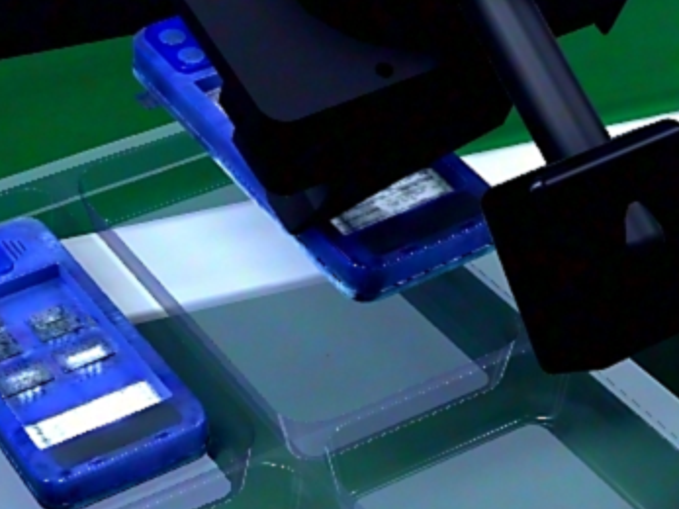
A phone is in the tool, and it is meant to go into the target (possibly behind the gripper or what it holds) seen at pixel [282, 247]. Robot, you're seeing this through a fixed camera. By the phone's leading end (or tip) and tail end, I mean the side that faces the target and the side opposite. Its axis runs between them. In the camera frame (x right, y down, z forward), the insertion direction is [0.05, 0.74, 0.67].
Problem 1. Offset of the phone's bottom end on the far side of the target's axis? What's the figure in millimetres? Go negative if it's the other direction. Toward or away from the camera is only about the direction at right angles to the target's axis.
-6
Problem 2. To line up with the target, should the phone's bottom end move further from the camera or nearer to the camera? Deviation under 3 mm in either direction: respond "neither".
Further
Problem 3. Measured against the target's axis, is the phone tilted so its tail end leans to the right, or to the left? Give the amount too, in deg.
5° right
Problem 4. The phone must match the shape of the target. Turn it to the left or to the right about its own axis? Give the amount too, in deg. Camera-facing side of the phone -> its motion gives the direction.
3° left
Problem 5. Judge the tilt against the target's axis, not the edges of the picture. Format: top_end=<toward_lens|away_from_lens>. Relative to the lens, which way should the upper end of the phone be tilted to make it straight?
top_end=away_from_lens
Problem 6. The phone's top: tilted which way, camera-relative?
Toward the camera.
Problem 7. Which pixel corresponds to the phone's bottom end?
(301, 155)
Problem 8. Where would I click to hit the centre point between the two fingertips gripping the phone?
(296, 211)
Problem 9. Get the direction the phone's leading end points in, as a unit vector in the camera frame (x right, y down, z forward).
[-0.03, 0.66, 0.75]
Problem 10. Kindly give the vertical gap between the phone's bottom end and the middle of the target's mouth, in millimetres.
37
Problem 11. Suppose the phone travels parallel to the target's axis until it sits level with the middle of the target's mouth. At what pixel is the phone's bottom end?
(305, 257)
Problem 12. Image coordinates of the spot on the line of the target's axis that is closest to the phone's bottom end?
(277, 145)
